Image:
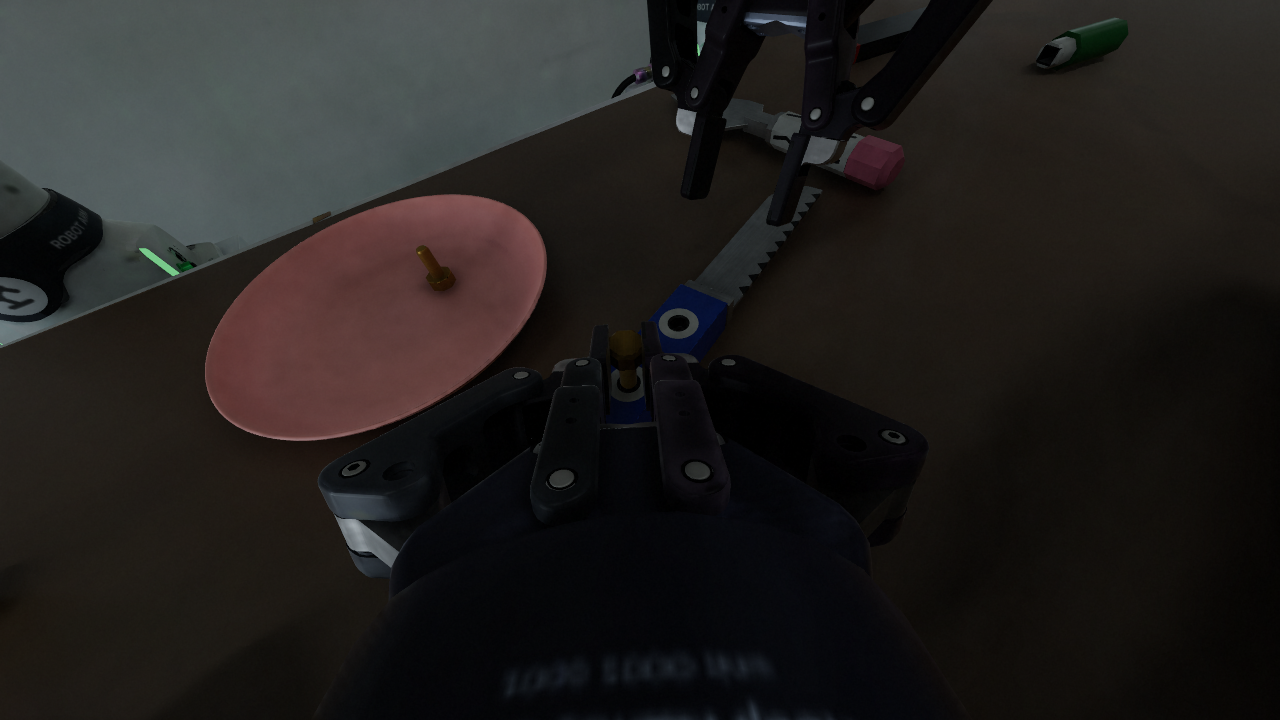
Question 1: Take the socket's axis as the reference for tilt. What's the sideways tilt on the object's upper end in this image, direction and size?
Right, 5°

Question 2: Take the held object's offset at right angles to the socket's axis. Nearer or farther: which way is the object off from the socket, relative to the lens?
Nearer
